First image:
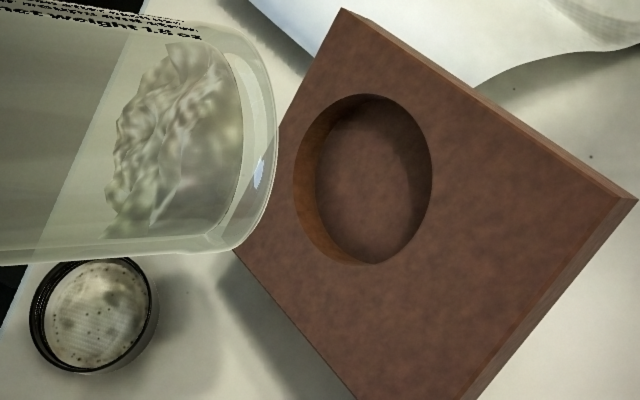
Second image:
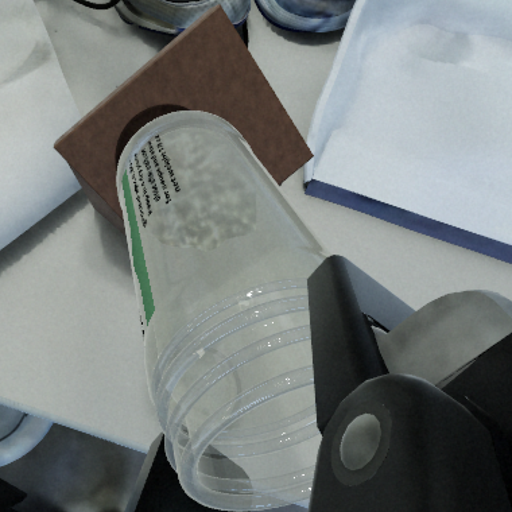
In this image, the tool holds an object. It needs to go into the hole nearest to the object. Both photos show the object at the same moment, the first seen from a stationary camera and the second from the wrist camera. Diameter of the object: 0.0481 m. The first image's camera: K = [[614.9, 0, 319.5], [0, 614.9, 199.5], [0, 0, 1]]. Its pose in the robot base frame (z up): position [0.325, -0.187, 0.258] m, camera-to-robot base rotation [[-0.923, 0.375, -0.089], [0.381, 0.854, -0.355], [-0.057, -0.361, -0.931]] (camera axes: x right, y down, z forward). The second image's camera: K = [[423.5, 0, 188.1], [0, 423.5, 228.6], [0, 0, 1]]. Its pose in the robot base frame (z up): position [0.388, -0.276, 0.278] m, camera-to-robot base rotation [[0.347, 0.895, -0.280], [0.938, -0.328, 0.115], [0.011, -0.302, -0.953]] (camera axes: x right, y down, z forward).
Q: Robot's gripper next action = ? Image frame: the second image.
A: Swing the object's back end 13.7 degrees toward the top of the picture, pivoting on its leading end. Move the object 4.2 mm to the right and 5.1 mm toward the bottom of the picture. Then push it straight in.
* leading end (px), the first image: (222, 140)
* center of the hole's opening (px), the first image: (356, 179)
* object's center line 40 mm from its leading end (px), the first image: (20, 132)
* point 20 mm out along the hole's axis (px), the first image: (310, 175)
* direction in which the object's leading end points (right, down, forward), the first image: [0.81, -0.02, 0.59]
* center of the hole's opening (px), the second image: (167, 158)
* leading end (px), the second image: (184, 174)
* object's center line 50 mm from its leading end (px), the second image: (222, 263)
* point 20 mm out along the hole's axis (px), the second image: (176, 167)
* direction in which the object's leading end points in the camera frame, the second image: [-0.21, -0.57, 0.80]
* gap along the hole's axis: 53.6 mm
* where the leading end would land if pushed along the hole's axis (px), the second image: (158, 147)
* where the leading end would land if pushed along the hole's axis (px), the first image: (367, 160)
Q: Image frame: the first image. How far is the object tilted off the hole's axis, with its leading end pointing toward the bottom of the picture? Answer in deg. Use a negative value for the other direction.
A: -4.5
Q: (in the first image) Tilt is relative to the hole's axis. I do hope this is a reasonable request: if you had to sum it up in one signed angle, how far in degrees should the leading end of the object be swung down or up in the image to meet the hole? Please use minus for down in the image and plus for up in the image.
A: -4.5°
